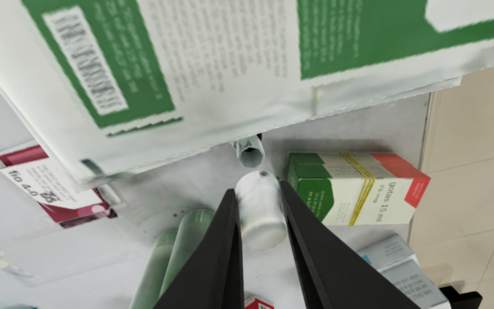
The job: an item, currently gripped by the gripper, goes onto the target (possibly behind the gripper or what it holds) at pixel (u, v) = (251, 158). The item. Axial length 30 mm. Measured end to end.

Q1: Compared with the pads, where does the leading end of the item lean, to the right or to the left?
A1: left
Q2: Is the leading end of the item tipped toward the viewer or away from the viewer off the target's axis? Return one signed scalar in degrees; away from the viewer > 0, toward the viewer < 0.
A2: -6
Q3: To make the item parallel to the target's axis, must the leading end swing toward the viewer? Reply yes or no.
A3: no
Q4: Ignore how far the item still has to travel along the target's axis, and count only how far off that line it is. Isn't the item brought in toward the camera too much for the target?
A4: No
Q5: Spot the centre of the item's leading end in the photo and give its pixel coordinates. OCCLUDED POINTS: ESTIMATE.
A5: (256, 186)
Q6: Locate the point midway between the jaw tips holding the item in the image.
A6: (258, 192)
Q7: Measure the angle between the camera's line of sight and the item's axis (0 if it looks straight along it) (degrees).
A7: 41
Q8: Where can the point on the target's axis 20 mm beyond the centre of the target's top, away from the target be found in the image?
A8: (254, 175)
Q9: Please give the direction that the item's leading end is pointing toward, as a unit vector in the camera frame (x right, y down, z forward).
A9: [-0.07, -0.53, 0.84]
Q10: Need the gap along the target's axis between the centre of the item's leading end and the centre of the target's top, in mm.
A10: 27.6
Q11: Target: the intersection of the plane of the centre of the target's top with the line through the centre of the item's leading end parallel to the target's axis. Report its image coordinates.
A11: (251, 161)
